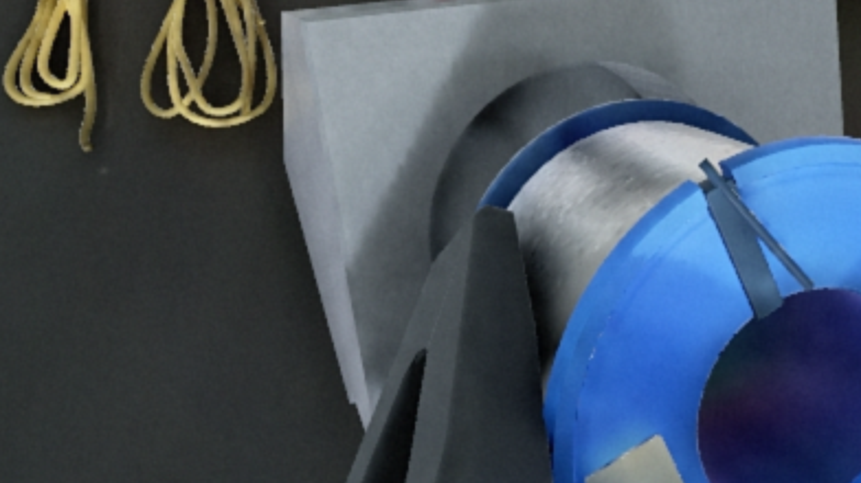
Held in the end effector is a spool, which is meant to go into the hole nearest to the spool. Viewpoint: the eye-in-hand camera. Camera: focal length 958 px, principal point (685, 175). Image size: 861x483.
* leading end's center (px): (638, 281)
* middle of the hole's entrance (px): (594, 224)
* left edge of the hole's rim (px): (429, 241)
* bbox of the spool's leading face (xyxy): [453, 98, 795, 453]
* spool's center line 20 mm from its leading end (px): (707, 332)
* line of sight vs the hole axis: 24°
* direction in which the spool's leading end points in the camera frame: [-0.42, -0.18, 0.89]
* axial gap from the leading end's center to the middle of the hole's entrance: 24.0 mm
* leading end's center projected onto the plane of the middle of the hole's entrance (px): (577, 238)
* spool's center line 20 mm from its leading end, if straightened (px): (708, 329)
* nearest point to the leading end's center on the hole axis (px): (657, 263)

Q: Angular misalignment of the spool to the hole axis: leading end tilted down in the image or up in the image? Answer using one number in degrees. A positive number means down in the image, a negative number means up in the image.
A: -1

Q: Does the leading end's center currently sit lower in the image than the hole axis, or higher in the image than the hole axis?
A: lower

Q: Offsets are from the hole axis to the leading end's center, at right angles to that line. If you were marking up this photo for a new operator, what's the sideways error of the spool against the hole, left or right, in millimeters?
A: Left, 2.7 mm
